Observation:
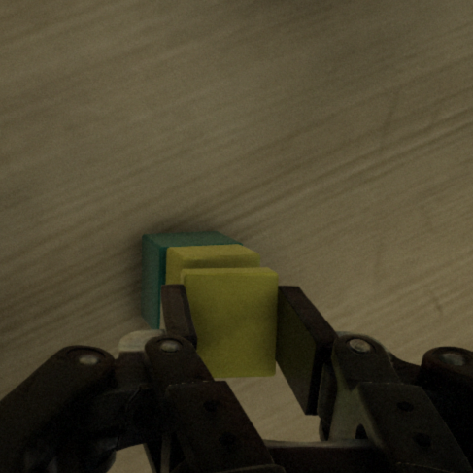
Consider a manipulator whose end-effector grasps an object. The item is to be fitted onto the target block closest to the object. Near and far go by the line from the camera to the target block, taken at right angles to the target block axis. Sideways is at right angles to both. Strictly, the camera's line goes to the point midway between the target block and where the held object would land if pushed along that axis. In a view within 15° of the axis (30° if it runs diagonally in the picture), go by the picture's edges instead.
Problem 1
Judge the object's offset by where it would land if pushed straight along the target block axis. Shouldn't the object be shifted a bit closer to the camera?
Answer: No
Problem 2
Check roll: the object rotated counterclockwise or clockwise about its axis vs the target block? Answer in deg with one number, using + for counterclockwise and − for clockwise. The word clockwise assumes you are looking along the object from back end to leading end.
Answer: 1
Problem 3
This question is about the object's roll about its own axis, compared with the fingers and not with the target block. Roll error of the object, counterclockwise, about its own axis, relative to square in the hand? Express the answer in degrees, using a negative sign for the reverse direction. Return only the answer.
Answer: 1
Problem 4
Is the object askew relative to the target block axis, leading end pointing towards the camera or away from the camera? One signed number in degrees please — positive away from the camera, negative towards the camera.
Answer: 14
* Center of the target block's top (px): (220, 303)
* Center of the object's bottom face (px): (224, 317)
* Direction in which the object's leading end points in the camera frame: [-0.03, -0.16, 0.99]
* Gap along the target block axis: 0.0090 m
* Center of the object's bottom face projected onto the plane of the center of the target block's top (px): (213, 308)
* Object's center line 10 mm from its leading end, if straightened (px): (237, 329)
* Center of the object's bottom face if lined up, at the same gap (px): (231, 312)
